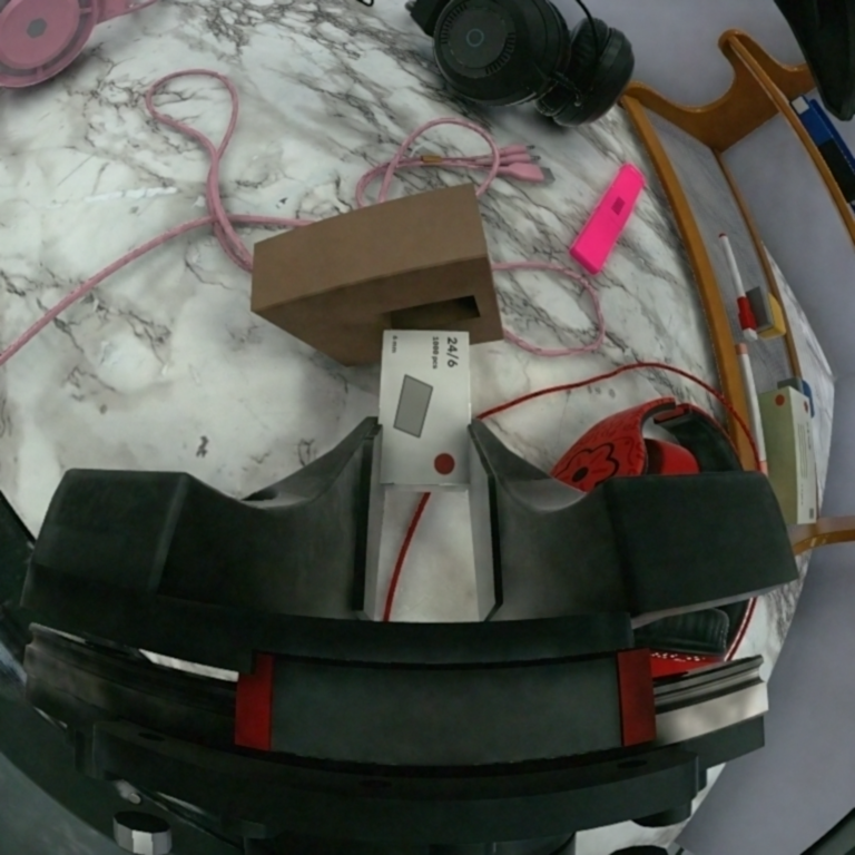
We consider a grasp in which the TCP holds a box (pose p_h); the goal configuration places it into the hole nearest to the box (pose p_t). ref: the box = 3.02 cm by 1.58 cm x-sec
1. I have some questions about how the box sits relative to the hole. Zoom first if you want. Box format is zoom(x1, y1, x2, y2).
zoom(280, 220, 600, 540)
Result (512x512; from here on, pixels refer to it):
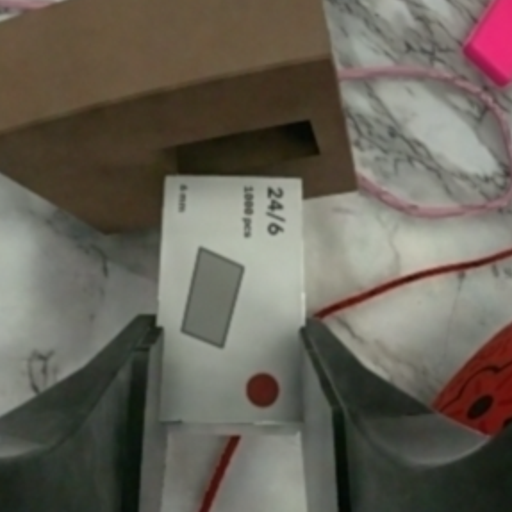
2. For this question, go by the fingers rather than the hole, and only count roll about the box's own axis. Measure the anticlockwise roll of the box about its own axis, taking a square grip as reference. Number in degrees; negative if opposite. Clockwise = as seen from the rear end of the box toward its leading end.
-2
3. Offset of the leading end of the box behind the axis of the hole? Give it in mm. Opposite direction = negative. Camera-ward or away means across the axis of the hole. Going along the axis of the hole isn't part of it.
10.4
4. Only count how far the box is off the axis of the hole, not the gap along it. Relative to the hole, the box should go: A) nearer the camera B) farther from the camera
A
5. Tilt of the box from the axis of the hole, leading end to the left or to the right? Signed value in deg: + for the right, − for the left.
7
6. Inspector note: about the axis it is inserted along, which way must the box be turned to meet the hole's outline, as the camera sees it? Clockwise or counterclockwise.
counterclockwise
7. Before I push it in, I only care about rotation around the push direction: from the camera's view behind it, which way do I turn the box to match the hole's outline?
Counterclockwise
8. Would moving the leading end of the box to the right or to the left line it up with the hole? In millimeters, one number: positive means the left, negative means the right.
-2.2
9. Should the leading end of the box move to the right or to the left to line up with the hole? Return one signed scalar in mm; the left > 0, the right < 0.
-2.2
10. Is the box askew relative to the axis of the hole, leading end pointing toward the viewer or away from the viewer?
away
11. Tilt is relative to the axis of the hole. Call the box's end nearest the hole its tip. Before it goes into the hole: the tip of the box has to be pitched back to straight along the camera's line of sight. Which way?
Toward the lens
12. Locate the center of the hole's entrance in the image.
[238, 152]
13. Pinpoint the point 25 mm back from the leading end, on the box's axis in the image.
[230, 293]
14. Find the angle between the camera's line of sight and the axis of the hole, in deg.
67
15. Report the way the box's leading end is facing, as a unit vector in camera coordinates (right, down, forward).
[0.02, -0.96, 0.29]
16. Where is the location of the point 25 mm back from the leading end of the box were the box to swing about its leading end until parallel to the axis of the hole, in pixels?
[244, 298]
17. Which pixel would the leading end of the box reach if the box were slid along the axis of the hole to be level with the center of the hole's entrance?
[230, 170]
